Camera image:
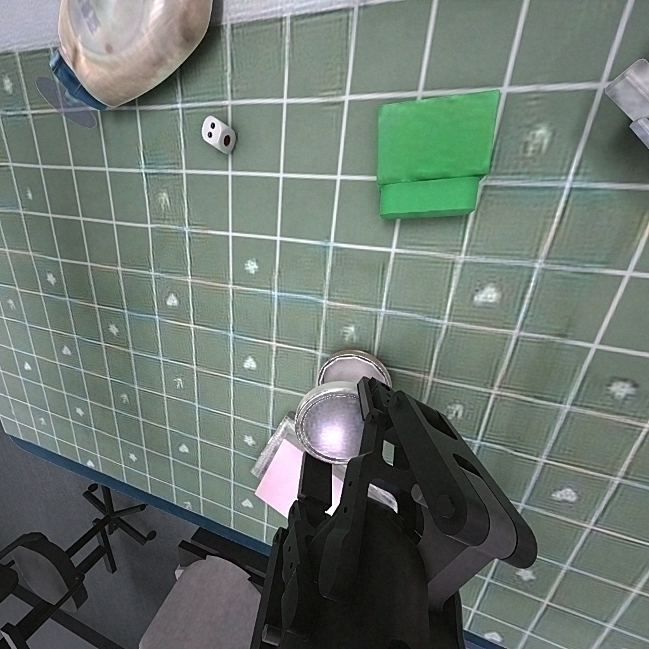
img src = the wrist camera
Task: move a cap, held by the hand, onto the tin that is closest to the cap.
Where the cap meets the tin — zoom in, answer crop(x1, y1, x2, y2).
crop(280, 340, 460, 520)
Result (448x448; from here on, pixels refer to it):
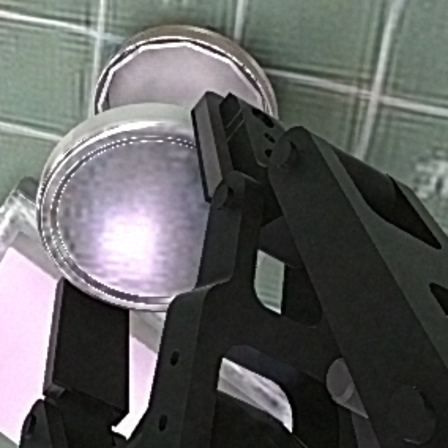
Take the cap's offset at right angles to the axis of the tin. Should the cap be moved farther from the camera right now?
No
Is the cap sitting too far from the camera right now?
Yes
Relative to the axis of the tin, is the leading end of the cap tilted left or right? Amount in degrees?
Left, 13.8°
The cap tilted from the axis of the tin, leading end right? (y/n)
No
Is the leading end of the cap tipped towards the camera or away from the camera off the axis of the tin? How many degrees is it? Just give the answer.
Towards, 0.3°
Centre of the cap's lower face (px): (153, 201)
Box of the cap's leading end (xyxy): [39, 102, 269, 289]
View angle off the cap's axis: 40.6°
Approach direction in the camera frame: [0.28, -0.25, 0.93]
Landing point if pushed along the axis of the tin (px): (177, 132)
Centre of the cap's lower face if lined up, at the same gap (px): (155, 190)
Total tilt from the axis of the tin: 13.8°
